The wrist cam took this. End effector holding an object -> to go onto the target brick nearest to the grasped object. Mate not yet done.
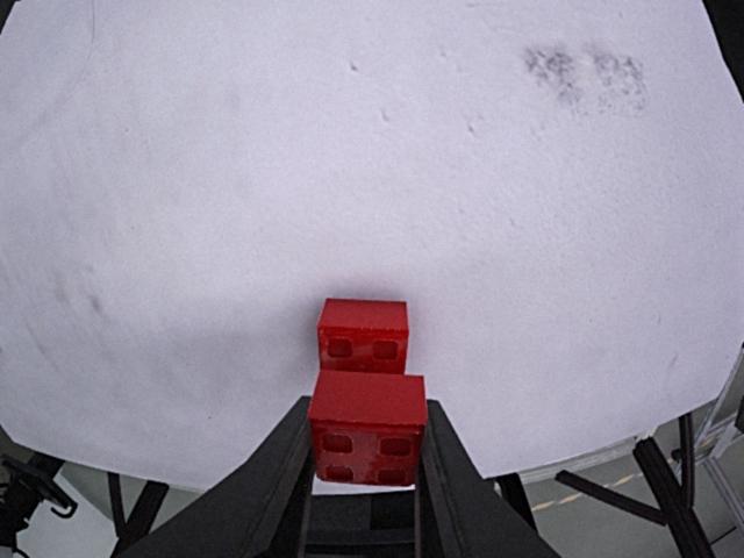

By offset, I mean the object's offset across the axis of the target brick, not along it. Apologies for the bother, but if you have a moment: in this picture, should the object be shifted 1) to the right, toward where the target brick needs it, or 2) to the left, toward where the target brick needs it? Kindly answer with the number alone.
2

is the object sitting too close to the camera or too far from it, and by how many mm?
too far from the camera, 3.1 mm

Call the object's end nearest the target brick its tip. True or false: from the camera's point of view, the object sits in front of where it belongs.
False

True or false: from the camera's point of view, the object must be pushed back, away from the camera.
False
